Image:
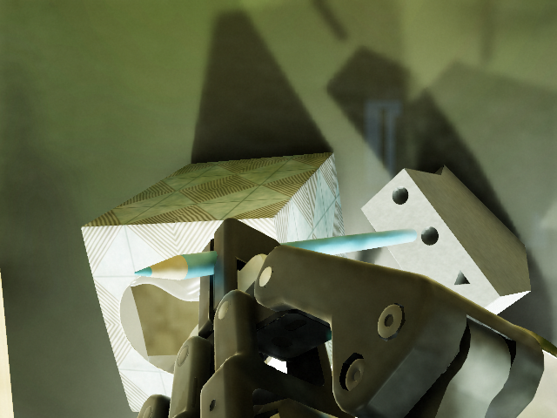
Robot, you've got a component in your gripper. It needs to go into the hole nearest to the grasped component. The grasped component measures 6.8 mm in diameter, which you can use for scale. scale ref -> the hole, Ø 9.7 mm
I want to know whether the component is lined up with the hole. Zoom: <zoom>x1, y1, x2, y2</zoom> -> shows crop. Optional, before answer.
<zoom>370, 190, 470, 290</zoom>
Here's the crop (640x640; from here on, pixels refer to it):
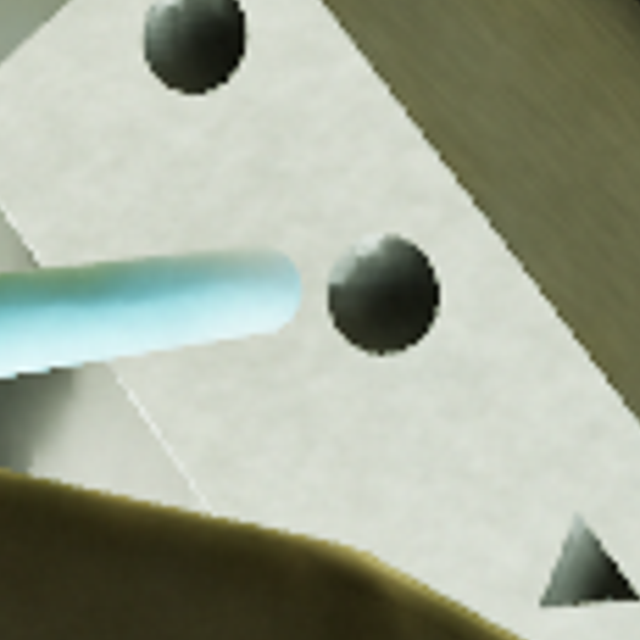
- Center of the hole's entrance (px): [382, 294]
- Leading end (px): [265, 287]
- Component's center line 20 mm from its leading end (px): [153, 302]
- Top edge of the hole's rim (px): [382, 233]
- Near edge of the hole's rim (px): [440, 295]
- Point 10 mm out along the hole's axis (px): [325, 293]
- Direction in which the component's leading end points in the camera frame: [0.58, -0.02, 0.81]
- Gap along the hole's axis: 15.8 mm
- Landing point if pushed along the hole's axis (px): [357, 288]

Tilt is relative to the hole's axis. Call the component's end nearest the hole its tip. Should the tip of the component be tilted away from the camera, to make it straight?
No

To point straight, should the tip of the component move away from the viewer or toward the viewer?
toward

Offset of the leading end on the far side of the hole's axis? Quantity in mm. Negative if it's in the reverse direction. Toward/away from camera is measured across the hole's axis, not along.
2.2

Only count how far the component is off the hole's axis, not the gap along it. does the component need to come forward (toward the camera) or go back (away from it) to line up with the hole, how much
forward, 2.2 mm
